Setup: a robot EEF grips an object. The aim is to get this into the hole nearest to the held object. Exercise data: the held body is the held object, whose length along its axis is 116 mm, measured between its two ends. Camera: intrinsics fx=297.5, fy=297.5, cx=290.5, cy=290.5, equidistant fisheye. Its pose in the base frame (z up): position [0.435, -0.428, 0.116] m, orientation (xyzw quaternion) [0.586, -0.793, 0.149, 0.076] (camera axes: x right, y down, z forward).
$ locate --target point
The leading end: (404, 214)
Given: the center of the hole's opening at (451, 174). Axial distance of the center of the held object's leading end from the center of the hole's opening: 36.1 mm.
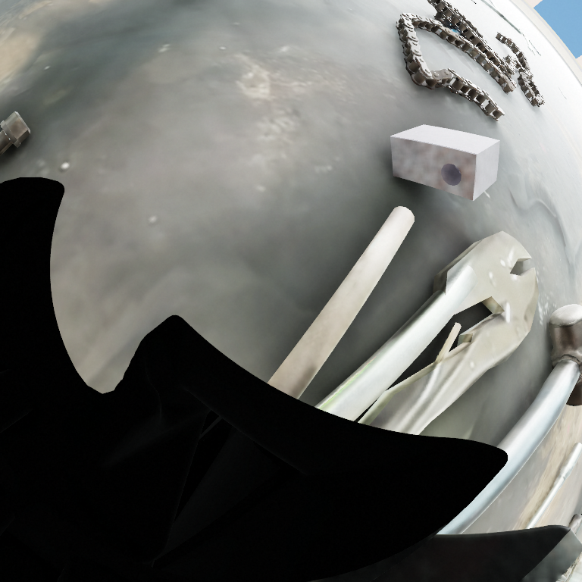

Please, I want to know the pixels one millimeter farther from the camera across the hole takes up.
1.7
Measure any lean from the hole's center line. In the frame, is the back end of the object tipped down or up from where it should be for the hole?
down
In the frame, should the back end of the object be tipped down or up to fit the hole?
up
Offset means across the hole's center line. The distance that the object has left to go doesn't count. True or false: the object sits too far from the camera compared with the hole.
True
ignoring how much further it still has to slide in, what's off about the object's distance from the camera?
it's too far
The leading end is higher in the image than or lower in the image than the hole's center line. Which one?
lower
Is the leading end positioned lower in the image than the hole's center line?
yes
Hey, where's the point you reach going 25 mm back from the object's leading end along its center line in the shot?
(379, 253)
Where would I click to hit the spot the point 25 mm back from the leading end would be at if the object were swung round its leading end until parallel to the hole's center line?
(365, 241)
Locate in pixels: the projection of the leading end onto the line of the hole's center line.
(410, 200)
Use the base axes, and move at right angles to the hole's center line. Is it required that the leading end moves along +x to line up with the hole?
yes
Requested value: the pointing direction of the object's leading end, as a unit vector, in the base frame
[0.52, -0.85, -0.08]
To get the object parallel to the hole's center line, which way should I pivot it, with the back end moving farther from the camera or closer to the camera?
farther
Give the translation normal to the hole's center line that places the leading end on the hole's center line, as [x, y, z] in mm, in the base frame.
[3.4, 1.0, 7.5]
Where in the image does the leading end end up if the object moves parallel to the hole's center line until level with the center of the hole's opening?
(444, 187)
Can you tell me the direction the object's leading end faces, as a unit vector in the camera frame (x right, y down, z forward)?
[0.59, -0.71, 0.38]
